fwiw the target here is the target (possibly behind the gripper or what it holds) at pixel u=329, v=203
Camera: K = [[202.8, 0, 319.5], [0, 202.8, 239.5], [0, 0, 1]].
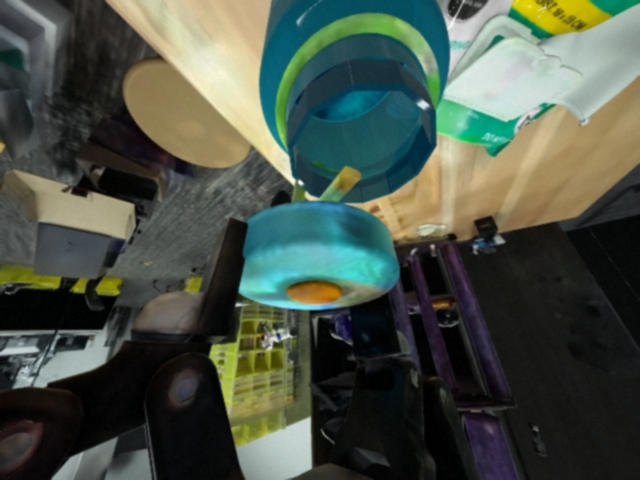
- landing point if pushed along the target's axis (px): (312, 202)
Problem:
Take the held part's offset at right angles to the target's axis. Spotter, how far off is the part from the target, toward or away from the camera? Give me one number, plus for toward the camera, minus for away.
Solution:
+2.0 mm
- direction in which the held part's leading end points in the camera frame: [-0.03, -0.83, 0.56]
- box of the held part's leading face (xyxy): [234, 198, 391, 282]
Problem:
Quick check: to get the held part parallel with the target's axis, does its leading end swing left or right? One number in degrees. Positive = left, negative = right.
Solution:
0
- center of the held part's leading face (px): (314, 253)
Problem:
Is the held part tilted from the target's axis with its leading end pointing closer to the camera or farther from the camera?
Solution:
farther
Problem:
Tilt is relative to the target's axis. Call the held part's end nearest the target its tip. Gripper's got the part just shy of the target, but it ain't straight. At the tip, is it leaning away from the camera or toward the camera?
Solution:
Away
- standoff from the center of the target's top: 28.6 mm
